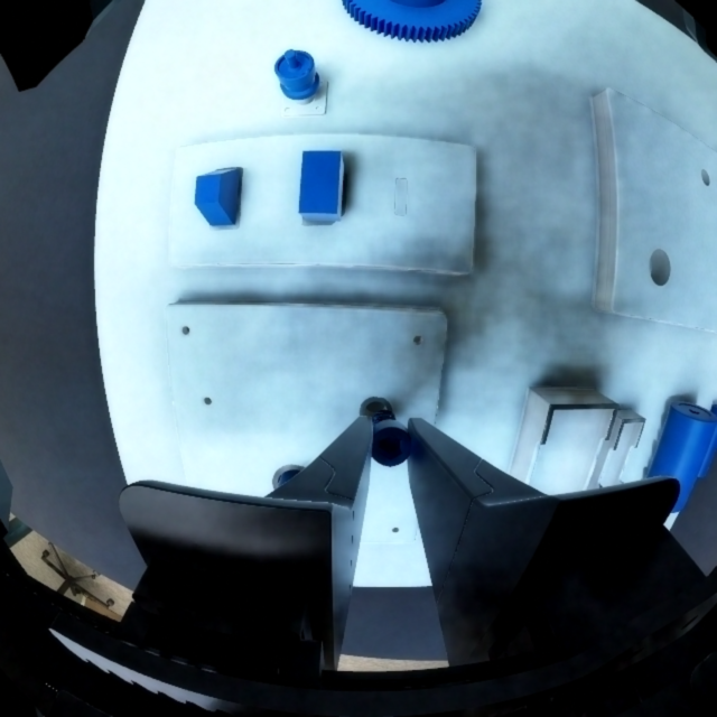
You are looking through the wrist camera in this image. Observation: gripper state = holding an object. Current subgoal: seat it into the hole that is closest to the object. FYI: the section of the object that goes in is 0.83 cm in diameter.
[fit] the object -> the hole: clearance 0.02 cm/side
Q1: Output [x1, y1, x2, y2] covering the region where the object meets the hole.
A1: [330, 380, 450, 500]
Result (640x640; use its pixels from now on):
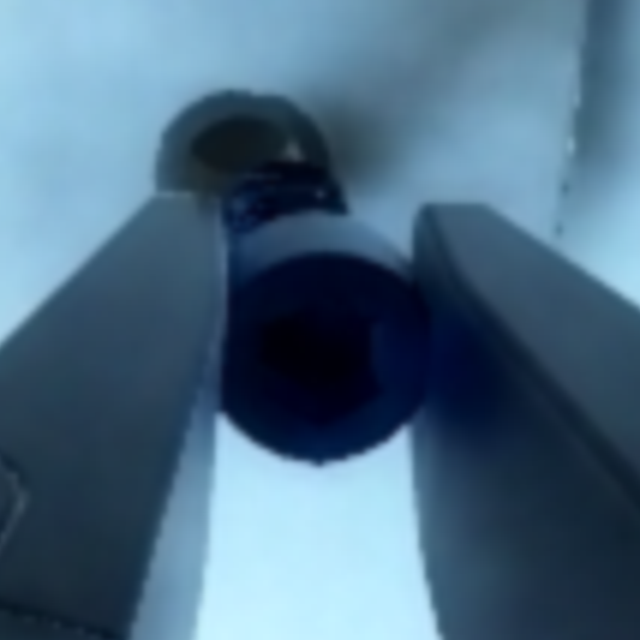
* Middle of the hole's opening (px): (242, 172)
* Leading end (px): (287, 213)
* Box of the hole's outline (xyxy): [182, 116, 303, 227]
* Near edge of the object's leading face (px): (280, 156)
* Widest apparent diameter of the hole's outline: 122 px
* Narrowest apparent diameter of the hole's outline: 111 px
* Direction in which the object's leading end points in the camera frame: [0.00, -0.12, 0.99]
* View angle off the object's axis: 18°
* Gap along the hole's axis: 4.5 mm
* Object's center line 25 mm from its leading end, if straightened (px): (312, 392)
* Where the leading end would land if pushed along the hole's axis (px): (283, 187)
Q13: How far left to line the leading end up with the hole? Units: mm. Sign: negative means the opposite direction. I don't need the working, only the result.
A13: 2.8
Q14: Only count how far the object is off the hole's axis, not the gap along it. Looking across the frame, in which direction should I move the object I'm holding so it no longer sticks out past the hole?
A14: To the left.
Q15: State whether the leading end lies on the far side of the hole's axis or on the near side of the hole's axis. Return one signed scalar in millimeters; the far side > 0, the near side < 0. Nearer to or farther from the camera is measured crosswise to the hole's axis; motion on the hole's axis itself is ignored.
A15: 1.6
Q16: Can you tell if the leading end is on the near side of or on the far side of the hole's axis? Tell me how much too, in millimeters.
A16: Far side, 1.6 mm
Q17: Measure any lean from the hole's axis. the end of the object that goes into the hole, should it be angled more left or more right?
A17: right
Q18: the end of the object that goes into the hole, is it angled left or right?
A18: left
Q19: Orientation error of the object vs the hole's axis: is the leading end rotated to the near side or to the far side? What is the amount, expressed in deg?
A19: Far side, 7°
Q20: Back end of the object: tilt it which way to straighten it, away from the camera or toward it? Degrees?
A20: Away from the camera, 7°
